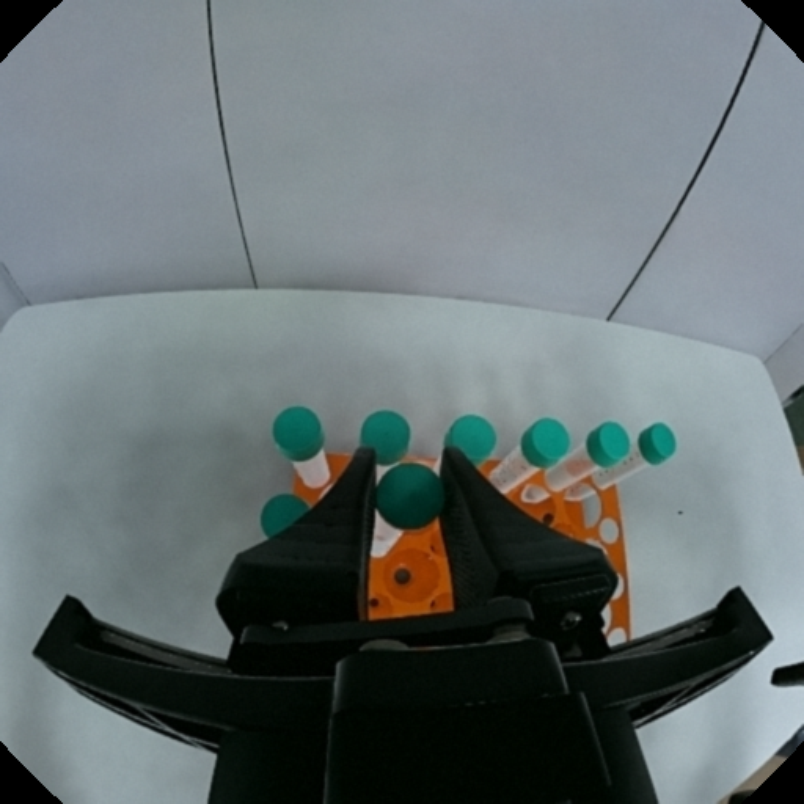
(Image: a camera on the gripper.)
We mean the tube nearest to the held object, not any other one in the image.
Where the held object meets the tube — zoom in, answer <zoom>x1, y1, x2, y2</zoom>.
<zoom>330, 410, 490, 570</zoom>
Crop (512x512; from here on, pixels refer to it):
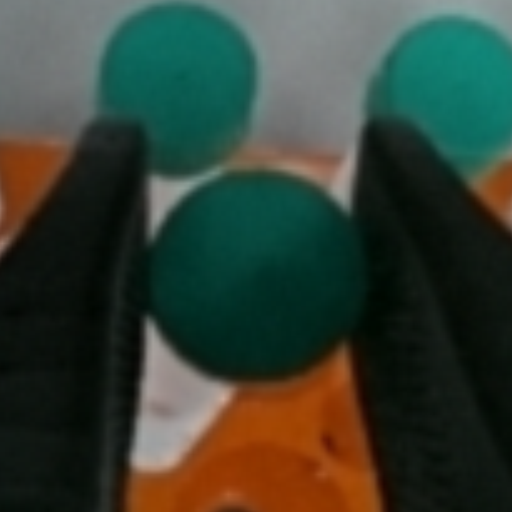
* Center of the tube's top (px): (171, 354)
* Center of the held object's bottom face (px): (252, 281)
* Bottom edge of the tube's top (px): (170, 425)
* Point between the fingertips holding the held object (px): (248, 183)
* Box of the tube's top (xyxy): [98, 286, 242, 425]
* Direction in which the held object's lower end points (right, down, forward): [-0.03, 0.31, 0.95]
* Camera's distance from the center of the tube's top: 13.5 cm
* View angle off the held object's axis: 4°
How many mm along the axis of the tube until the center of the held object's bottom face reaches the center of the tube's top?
Can't tell exactly when looking along the axis: roughly 14 to 29 mm. A side view would settle it.
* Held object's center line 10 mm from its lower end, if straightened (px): (265, 256)
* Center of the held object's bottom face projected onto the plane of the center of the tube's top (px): (231, 321)
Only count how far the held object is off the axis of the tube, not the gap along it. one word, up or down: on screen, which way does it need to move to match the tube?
down
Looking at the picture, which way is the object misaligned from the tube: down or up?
Up
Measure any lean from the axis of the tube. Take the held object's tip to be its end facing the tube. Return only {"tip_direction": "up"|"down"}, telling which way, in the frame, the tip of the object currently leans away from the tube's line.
{"tip_direction": "up"}
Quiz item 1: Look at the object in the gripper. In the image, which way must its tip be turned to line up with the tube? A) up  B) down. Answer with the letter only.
B
